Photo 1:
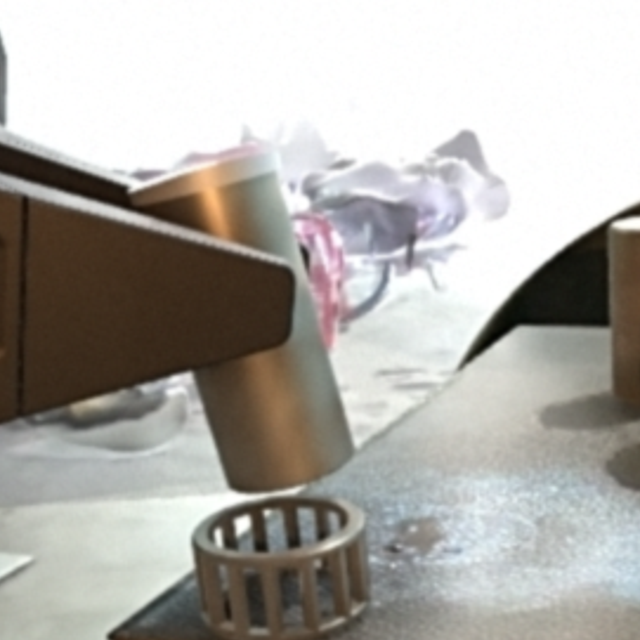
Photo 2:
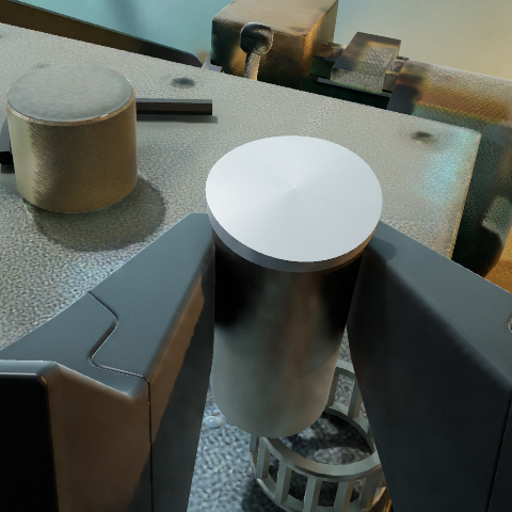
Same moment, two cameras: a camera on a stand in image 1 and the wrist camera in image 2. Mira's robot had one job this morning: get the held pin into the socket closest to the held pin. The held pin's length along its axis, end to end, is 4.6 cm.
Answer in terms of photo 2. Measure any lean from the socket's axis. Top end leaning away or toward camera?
toward
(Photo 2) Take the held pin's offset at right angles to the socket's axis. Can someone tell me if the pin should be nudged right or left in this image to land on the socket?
It should be nudged right.
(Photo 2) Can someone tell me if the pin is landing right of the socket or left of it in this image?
It's landing left of it.
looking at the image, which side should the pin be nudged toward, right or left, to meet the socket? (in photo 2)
right
